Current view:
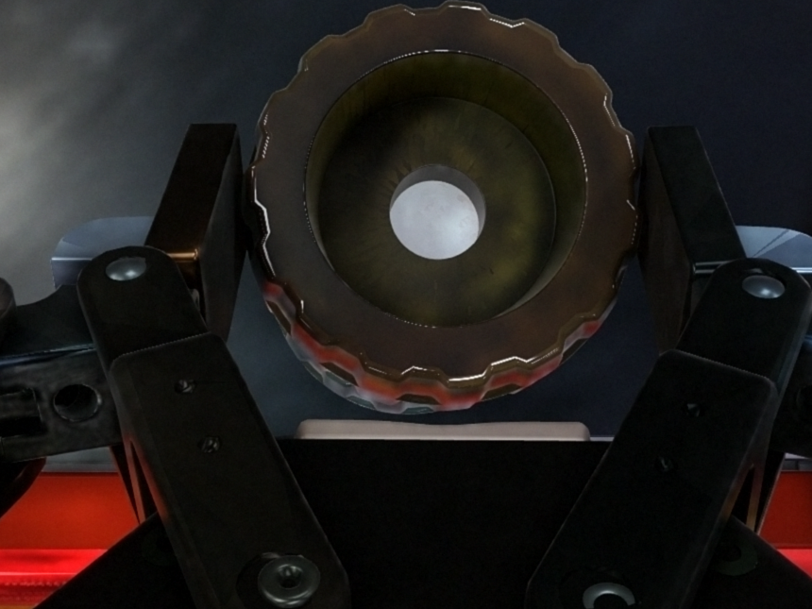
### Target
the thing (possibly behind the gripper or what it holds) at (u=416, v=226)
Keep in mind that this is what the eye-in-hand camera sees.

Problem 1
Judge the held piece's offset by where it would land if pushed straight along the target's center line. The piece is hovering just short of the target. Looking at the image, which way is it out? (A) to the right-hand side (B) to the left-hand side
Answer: A
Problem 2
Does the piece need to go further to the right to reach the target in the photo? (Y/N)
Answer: N
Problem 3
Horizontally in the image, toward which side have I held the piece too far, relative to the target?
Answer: The right.
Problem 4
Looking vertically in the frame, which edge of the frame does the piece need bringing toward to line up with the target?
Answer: The top edge
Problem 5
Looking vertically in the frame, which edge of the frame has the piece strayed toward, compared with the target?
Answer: The bottom edge
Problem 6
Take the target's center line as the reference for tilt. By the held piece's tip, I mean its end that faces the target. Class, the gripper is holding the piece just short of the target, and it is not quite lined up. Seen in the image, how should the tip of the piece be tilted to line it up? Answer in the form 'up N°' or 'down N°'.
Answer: up 2°
